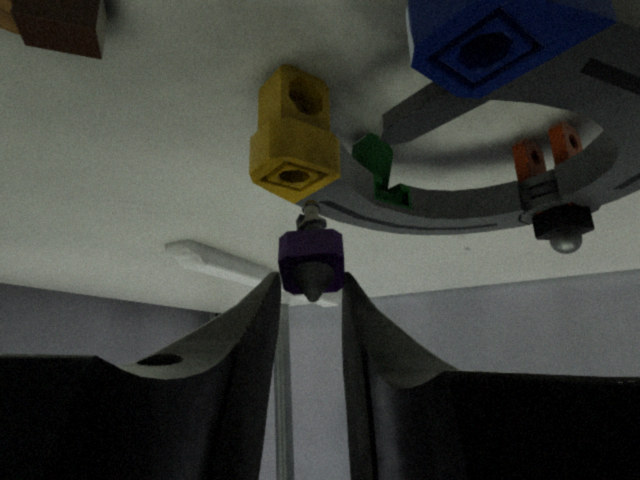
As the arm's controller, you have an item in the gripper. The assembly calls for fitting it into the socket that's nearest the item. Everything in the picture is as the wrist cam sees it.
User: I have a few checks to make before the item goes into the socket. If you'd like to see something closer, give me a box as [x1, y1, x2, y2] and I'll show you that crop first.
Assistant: [250, 140, 420, 310]
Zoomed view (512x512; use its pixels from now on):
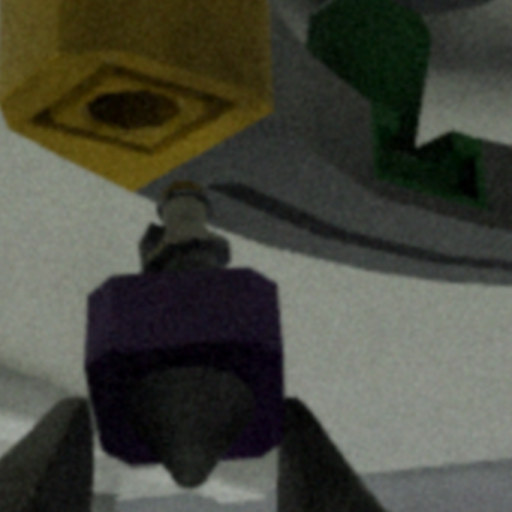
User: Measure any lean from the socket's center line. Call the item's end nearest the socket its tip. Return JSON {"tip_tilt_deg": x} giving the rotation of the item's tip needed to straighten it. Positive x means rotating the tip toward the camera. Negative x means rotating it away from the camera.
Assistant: {"tip_tilt_deg": 25}
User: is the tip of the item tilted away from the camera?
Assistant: yes
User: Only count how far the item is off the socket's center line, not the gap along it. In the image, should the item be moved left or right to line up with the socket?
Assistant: Left
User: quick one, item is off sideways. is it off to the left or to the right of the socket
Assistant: to the right
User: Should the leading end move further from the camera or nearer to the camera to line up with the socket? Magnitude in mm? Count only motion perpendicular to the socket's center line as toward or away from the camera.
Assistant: 0.6 mm further
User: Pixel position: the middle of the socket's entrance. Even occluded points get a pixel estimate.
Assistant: (133, 114)
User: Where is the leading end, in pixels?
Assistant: (183, 194)
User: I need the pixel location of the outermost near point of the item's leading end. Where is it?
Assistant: (184, 176)
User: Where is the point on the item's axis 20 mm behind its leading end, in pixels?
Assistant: (186, 311)
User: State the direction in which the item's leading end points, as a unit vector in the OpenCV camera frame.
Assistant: [-0.03, -0.74, 0.67]
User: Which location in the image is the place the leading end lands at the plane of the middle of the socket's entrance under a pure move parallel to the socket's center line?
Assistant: (182, 112)
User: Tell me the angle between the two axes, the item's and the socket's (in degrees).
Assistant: 25
